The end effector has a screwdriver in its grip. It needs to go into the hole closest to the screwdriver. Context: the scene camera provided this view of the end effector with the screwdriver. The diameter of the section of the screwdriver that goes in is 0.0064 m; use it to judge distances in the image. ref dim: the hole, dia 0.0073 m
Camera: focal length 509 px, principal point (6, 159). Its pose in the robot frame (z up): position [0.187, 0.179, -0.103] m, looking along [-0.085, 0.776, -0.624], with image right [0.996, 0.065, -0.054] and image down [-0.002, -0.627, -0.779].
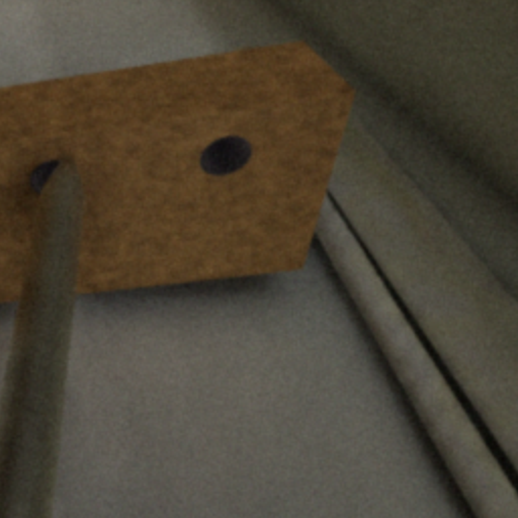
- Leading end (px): (68, 160)
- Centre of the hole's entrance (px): (54, 179)
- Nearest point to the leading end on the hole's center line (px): (55, 185)
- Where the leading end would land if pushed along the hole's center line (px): (67, 154)
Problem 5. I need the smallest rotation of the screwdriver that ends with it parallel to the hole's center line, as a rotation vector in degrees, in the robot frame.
[-1, 0, 11]
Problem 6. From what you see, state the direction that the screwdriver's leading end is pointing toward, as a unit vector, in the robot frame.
[0.12, 0.99, 0.01]
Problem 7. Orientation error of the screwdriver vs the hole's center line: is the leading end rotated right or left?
Right
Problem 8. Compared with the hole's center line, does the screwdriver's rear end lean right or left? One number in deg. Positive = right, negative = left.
-11
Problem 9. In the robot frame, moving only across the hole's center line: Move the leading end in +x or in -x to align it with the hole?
-x
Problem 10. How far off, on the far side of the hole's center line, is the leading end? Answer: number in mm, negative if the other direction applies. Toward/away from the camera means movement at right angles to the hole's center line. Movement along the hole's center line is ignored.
-5
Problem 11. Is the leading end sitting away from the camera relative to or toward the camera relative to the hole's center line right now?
Toward
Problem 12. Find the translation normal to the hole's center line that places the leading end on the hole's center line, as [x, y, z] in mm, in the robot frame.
[-2.0, -0.1, -5.1]
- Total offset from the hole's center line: 6 mm
